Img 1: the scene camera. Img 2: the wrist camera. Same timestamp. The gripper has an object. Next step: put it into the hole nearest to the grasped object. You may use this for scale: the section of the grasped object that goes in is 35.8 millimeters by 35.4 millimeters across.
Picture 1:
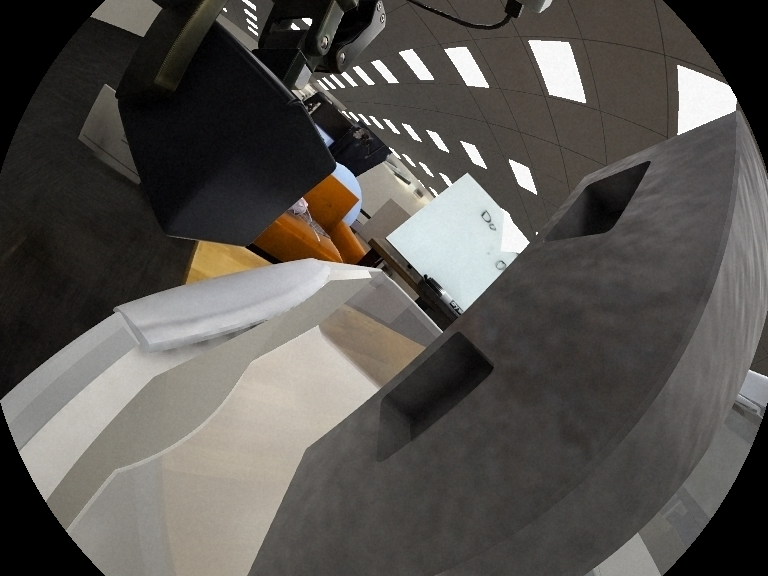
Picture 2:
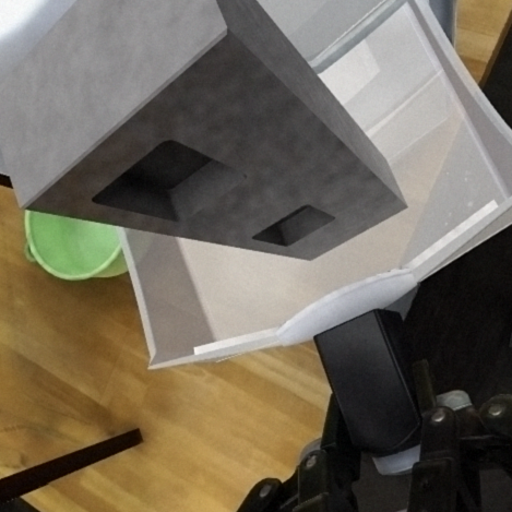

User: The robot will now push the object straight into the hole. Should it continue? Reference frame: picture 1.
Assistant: No. Swing the object's back end 6 degrees left, pivoting on its leading end. Shift the object 5.2 mm left and 16.1 mm farther from the camera. Then guide it straight in.
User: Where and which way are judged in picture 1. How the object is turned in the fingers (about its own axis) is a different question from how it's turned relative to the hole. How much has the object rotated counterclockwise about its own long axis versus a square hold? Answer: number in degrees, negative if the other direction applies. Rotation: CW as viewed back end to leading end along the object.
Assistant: 8
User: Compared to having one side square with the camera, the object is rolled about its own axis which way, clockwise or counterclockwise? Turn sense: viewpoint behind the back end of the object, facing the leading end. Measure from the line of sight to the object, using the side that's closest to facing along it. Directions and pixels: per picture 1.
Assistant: clockwise
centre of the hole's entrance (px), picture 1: (425, 388)
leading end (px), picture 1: (263, 192)
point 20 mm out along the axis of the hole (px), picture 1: (374, 339)
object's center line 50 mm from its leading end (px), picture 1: (193, 87)
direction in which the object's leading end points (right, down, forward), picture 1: [0.62, 0.79, 0.02]
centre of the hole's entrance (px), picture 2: (295, 227)
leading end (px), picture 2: (358, 323)
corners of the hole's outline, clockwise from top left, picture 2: (249, 238), (306, 203), (337, 218), (287, 247)
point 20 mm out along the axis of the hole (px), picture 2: (309, 260)
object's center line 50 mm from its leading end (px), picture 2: (394, 424)
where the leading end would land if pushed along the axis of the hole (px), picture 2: (310, 211)
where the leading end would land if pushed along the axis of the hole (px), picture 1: (459, 392)
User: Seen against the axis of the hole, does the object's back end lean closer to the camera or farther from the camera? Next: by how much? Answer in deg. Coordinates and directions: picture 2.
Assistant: closer, 5 degrees
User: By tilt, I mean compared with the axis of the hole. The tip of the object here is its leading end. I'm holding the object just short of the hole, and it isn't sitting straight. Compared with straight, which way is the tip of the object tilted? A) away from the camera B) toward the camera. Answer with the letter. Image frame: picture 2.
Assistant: A
